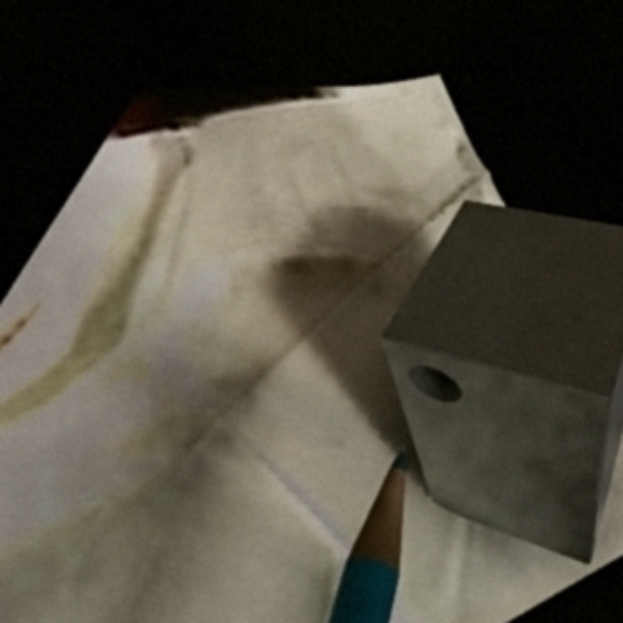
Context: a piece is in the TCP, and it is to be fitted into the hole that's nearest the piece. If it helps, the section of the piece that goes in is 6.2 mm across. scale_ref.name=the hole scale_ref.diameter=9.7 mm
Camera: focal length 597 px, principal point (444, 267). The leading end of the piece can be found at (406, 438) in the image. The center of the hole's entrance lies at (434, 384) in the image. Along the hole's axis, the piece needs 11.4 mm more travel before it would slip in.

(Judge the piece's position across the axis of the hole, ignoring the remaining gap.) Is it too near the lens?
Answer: Yes

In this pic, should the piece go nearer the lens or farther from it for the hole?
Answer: Farther

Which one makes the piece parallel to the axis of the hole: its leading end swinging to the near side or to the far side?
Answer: Near side

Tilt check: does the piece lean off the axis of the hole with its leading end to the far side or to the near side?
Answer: Far side

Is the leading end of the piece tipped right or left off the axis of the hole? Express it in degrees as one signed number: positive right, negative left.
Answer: -11

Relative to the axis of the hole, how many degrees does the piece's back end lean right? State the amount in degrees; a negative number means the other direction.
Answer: 11
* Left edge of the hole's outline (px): (408, 370)
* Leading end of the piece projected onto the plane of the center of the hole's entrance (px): (436, 378)
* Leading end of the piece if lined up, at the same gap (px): (404, 443)
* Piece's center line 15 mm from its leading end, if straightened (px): (358, 532)
